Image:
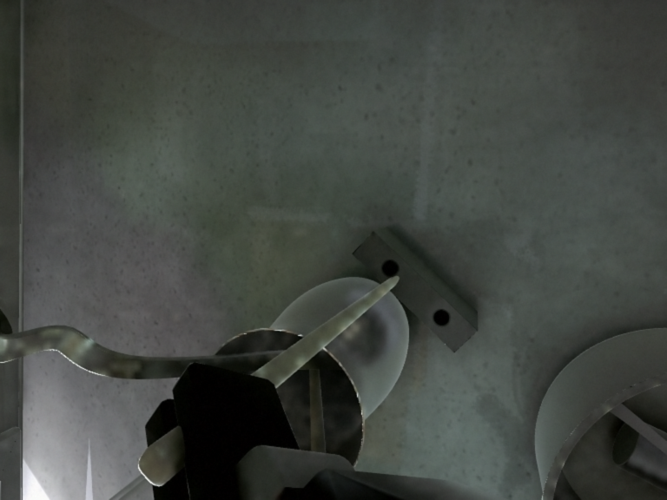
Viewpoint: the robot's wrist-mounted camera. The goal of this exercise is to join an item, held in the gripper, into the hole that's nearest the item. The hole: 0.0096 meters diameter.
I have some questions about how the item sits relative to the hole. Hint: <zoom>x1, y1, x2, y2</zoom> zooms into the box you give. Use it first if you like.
<zoom>350, 220, 450, 320</zoom>
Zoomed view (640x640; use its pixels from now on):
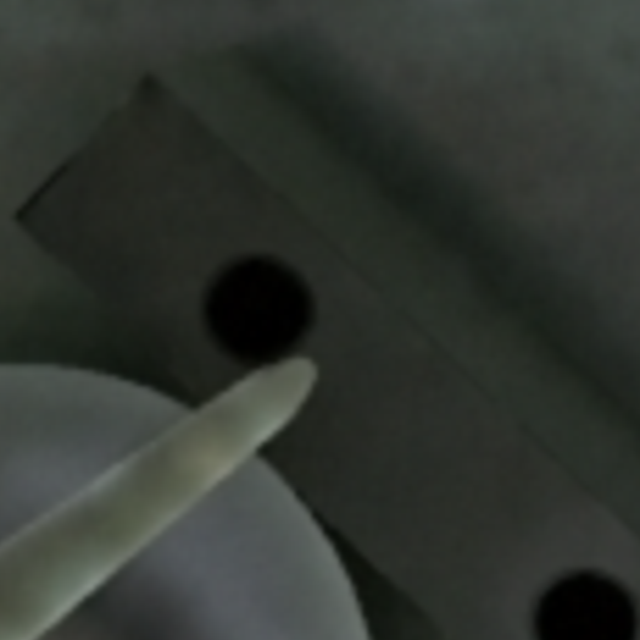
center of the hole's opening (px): [256, 310]
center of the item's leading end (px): [304, 370]
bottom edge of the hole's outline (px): [256, 359]
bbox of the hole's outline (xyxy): [207, 261, 306, 359]
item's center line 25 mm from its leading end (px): [252, 410]
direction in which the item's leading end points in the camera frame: [0.30, -0.09, 0.95]
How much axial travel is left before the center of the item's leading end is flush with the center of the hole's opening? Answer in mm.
Unclear when looking along the axis: about 0 to 21 mm. A side view would help.
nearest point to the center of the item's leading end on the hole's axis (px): [240, 323]
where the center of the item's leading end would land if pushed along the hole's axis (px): [318, 355]
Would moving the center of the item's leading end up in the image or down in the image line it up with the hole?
up
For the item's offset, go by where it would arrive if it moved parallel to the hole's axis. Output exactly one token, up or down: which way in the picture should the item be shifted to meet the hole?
up
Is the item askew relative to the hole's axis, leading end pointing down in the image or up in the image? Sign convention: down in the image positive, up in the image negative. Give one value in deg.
0.7
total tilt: 1.8°
